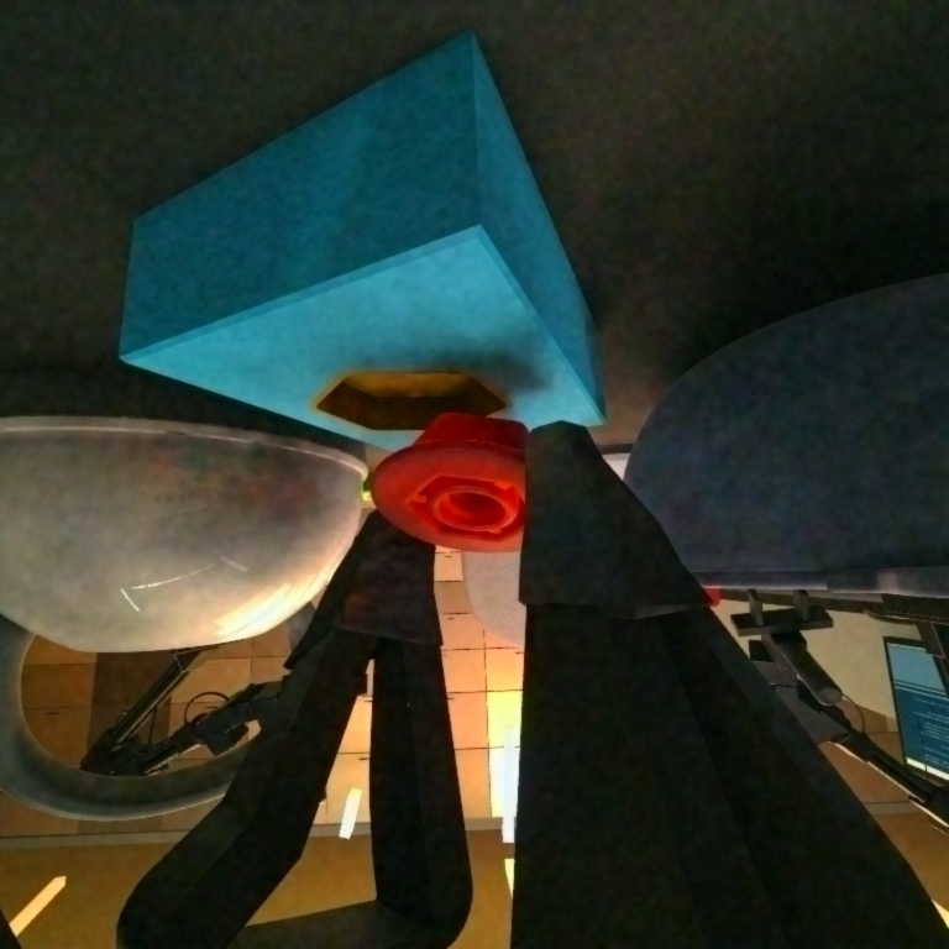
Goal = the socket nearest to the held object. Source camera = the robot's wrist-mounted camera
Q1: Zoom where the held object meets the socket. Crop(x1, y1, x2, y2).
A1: crop(210, 160, 750, 700)
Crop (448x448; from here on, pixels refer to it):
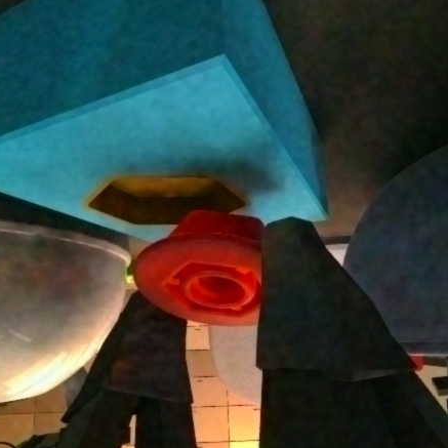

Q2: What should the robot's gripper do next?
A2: Swing the held object's back end 10° to the right and 23° away from the viewer, pivoting on its leading end. Move the held object 12 mm to the left and 7 mm toward the viewer. Then slide it straight in.

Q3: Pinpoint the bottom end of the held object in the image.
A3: [222, 246]

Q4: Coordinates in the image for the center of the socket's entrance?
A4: [168, 205]

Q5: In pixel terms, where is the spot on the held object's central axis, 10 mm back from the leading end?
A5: [218, 282]

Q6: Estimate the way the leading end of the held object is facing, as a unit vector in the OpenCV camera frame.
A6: [0.11, -0.82, 0.56]

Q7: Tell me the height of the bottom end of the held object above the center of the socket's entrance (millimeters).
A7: 8

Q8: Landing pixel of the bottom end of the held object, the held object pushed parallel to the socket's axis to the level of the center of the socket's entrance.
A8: [221, 214]
